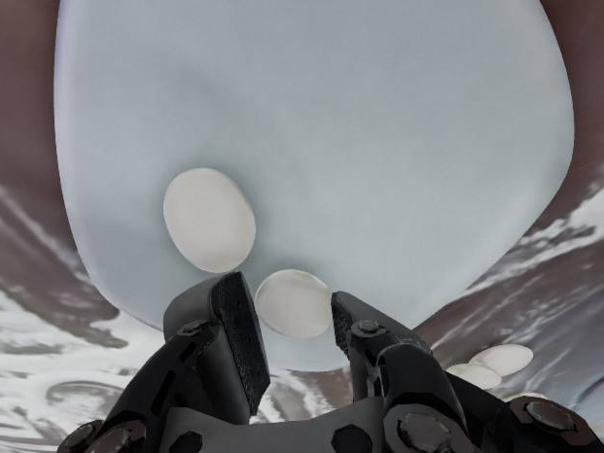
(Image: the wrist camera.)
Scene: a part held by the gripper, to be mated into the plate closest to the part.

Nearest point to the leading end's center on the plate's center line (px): (293, 256)

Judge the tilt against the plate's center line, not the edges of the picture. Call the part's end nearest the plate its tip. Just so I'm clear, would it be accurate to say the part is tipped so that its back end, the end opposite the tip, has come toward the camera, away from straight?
Yes

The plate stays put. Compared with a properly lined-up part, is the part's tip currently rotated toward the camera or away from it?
The tip is rotated 2.3° away from the camera.
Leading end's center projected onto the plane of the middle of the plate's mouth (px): (294, 294)

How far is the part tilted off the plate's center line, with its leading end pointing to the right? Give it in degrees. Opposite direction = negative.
4.9

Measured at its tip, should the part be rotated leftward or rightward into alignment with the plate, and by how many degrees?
Leftward, 4.9°
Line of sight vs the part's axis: 40.5°
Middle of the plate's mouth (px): (292, 248)
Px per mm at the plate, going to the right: 2.2
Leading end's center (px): (295, 303)
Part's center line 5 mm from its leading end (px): (295, 310)
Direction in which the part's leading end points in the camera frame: [0.10, -0.56, 0.82]

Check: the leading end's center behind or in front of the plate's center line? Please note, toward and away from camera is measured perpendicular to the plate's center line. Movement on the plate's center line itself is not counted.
Behind

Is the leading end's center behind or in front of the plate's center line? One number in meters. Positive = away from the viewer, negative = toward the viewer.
0.0280
